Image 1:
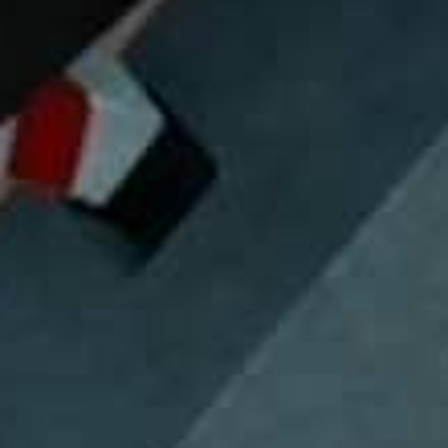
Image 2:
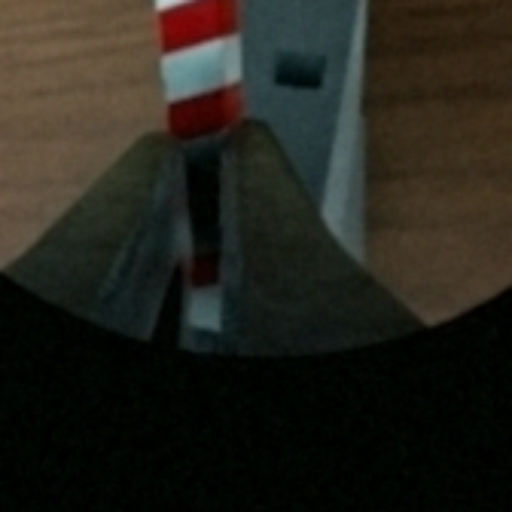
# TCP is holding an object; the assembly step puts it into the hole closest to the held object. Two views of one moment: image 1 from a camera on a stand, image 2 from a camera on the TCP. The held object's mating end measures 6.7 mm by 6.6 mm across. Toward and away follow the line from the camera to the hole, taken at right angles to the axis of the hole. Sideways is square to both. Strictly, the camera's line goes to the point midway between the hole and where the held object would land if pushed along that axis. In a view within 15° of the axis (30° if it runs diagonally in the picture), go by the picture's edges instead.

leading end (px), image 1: (110, 131)
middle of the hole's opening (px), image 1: (137, 184)
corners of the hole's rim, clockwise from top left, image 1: (148, 82), (224, 170), (127, 287), (55, 196)
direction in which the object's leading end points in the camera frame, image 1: [0.61, 0.13, 0.78]
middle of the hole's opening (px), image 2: (236, 324)
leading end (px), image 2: (220, 311)
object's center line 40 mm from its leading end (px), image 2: (200, 37)
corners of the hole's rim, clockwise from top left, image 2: (209, 290), (278, 300), (265, 361), (193, 349)
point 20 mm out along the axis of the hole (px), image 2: (230, 223)
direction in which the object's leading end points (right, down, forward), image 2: [0.03, 0.83, 0.55]
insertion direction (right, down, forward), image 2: [0.03, 0.76, 0.64]
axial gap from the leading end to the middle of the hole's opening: 6 mm
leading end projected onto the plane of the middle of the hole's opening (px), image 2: (222, 339)
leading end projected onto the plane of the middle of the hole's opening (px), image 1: (175, 164)
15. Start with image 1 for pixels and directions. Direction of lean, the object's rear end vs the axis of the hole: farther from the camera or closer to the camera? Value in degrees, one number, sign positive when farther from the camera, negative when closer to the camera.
0
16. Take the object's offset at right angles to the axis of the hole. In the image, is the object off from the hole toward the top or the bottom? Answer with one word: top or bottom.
top
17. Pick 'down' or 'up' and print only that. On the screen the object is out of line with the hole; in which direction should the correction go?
down
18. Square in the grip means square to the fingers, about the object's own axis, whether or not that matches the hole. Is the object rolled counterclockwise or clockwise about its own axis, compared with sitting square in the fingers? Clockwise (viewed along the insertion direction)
clockwise
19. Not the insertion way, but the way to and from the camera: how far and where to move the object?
2 mm farther from the camera
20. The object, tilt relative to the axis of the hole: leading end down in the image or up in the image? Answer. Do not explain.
up
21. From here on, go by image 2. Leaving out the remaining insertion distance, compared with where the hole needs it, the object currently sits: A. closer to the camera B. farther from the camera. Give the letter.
A
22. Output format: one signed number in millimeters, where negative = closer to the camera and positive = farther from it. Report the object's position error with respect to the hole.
-2
